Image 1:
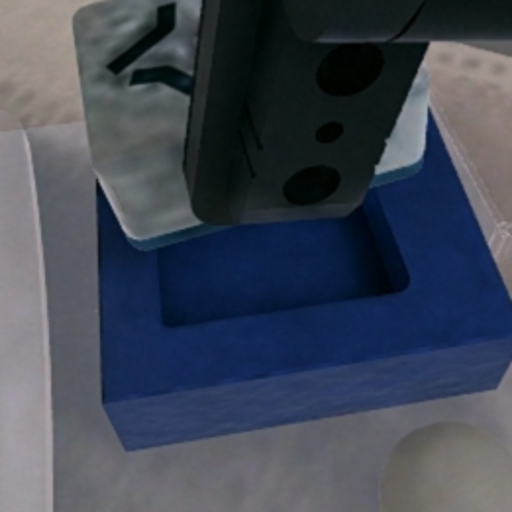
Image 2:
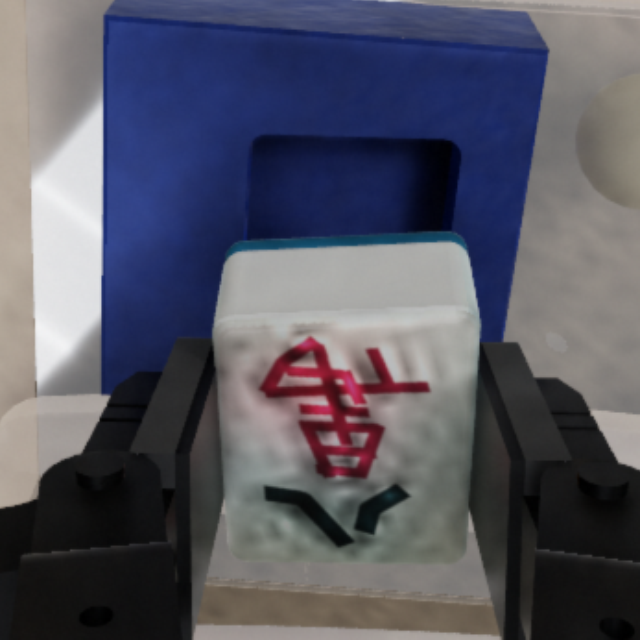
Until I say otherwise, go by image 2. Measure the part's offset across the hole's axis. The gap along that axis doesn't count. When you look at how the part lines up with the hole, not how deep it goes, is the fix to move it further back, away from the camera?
No
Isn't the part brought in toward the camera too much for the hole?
No
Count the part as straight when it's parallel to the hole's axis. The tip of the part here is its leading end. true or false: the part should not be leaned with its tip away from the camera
false
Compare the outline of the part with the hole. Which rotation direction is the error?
Counterclockwise
